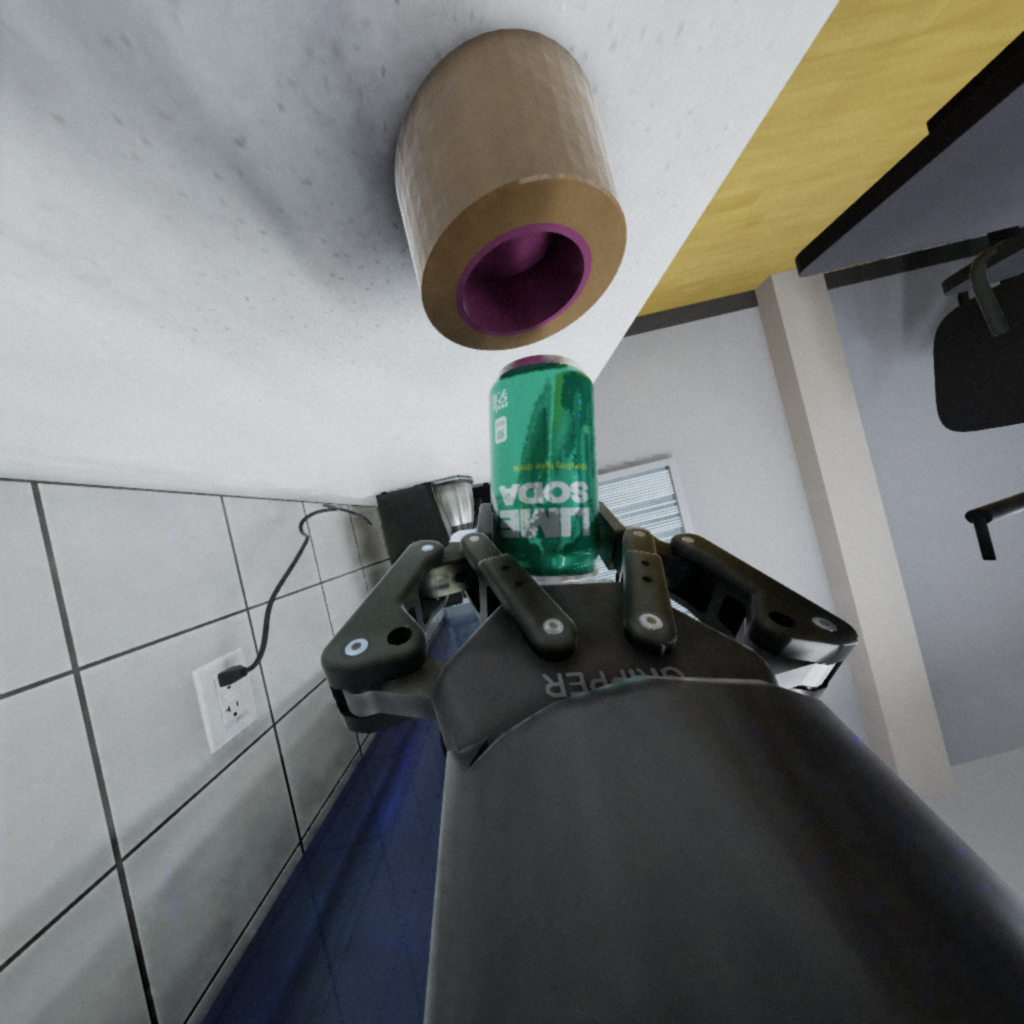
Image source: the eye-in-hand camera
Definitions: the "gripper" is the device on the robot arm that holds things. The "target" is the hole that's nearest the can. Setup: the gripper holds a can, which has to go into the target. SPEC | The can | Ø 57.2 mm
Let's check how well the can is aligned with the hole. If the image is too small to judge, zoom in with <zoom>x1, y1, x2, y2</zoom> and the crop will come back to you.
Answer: <zoom>280, 80, 830, 630</zoom>
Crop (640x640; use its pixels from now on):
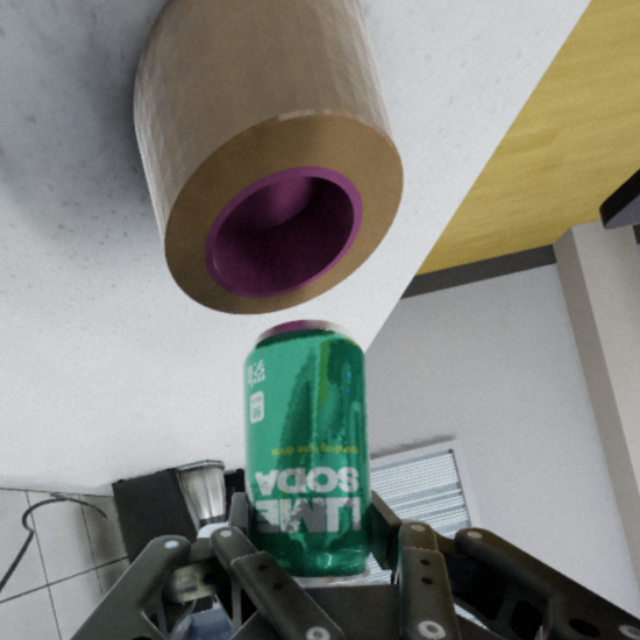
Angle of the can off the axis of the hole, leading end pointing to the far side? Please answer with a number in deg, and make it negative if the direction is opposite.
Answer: +4
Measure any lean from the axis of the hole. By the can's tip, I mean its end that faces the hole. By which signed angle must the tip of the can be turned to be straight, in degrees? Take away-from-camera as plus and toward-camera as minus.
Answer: -4°
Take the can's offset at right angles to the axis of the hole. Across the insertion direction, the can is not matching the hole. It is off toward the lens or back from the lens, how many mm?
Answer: Back from the lens, 21.8 mm.
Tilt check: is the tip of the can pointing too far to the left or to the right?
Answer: right
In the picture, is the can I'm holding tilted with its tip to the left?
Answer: No
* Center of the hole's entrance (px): [282, 246]
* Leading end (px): [302, 346]
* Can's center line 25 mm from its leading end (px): [303, 399]
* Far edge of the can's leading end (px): [306, 367]
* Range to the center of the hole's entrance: 17.7 cm
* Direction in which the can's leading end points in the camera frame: [-0.03, -1.00, 0.04]
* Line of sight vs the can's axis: 64°
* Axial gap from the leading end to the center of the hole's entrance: 32.8 mm
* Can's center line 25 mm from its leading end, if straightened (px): [314, 398]
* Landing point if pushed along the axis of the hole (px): [285, 279]
